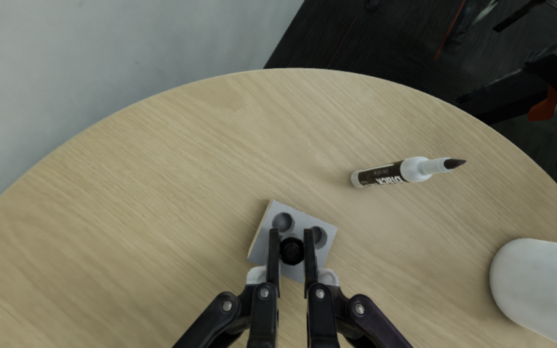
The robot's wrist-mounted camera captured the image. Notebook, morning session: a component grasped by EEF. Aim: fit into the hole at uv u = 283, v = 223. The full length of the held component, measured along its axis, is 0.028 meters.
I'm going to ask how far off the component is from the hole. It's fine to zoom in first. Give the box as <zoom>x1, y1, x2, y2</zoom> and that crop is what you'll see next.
<zoom>240, 180, 340, 280</zoom>
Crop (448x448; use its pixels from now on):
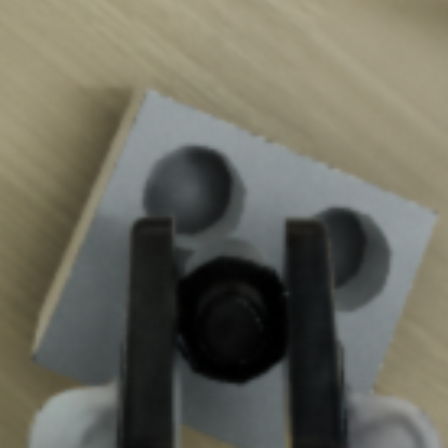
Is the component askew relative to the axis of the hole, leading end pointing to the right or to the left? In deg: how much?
7 degrees right
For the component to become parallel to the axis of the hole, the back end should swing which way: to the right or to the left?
Right
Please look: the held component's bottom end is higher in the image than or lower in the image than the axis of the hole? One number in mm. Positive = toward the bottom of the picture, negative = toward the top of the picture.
13.0
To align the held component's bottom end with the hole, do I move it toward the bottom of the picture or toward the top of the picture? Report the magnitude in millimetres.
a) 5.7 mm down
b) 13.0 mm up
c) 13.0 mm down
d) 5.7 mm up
b
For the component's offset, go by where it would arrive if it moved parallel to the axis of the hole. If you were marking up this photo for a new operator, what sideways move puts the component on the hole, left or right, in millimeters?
Left, 4.4 mm
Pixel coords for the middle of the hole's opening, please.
(194, 197)
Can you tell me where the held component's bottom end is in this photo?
(229, 285)
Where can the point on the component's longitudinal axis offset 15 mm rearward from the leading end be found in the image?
(230, 307)
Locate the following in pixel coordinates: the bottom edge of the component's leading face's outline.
(229, 335)
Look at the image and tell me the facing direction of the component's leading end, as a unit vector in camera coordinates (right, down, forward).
[0.04, 0.09, 0.99]
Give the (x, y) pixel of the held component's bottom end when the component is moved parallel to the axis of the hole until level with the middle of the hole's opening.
(218, 268)
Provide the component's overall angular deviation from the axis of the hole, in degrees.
7
